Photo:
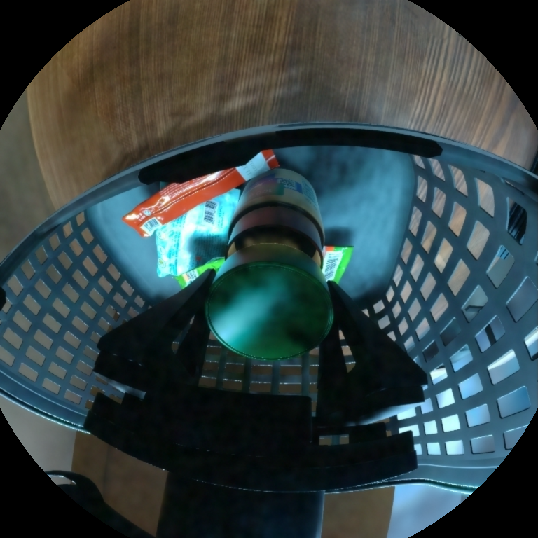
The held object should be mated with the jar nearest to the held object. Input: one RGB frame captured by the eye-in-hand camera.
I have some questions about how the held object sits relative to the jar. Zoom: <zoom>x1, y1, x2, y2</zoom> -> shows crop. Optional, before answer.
<zoom>180, 180, 390, 390</zoom>
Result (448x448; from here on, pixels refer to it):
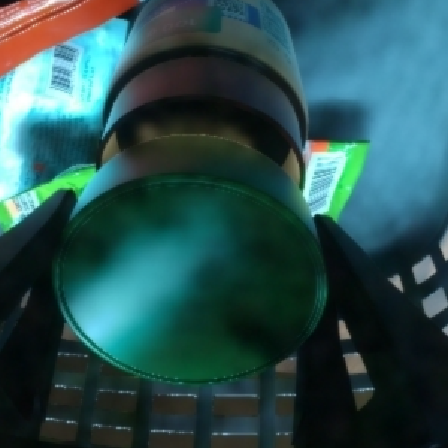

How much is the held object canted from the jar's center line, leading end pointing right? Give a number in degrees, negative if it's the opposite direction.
0

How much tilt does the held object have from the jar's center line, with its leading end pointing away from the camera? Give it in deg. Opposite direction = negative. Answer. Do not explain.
18

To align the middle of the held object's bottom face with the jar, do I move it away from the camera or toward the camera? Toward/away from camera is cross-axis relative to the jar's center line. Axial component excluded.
Toward

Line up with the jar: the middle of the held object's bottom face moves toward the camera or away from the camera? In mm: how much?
9.0 mm toward

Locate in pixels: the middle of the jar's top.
(199, 184)

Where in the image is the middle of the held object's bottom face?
(192, 249)

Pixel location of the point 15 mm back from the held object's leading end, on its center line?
(189, 285)

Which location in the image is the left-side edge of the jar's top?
(94, 173)

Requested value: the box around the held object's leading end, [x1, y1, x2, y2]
[73, 134, 314, 335]

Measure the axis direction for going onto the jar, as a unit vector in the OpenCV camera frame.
[0.08, -0.71, 0.70]

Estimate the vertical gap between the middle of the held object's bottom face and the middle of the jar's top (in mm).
16.1

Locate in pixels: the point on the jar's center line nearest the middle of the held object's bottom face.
(194, 228)

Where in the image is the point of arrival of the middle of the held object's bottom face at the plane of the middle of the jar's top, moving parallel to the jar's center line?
(196, 205)
